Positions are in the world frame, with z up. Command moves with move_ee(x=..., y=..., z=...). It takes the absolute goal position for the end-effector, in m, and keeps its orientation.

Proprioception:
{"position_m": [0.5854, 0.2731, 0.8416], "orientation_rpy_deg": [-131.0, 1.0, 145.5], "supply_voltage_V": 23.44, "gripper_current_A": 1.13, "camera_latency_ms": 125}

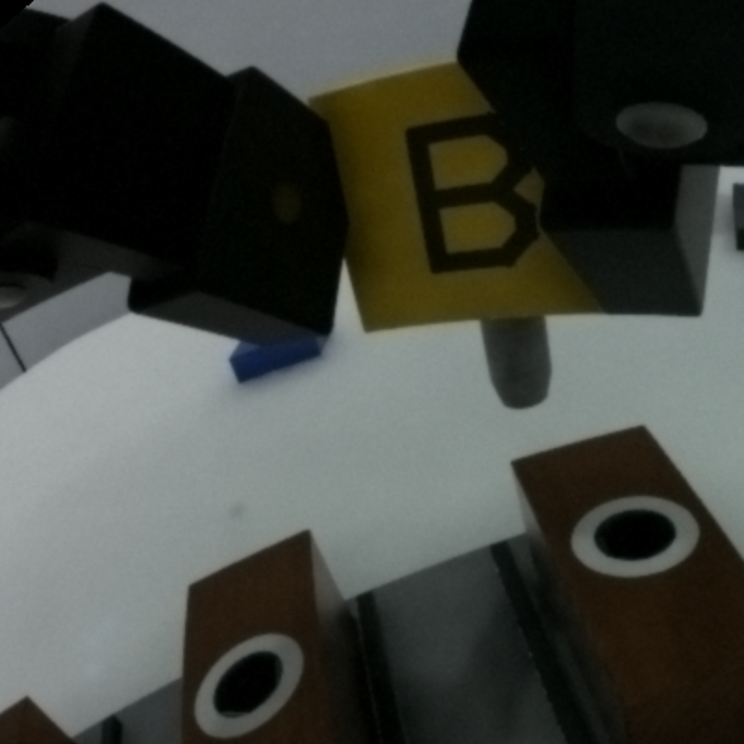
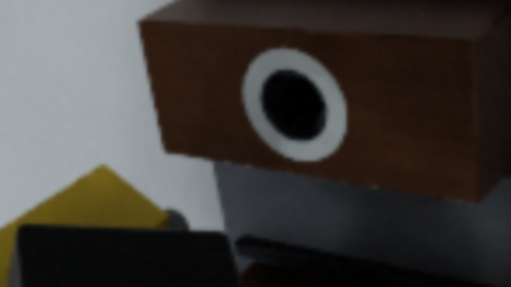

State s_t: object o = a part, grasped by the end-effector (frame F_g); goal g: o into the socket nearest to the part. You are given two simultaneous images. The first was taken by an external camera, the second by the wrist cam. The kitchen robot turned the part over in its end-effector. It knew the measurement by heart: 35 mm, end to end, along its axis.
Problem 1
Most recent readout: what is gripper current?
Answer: 1.13 A

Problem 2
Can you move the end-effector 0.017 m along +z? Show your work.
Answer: Now at [0.5854, 0.2731, 0.8416]
Move by [0.0000, 0.0000, 0.0170]
x: 0.5854 + 0.0000 = 0.5854
y: 0.2731 + 0.0000 = 0.2731
z: 0.8416 + 0.0170 = 0.8586
=> move_ee(x=0.5854, y=0.2731, z=0.8586)
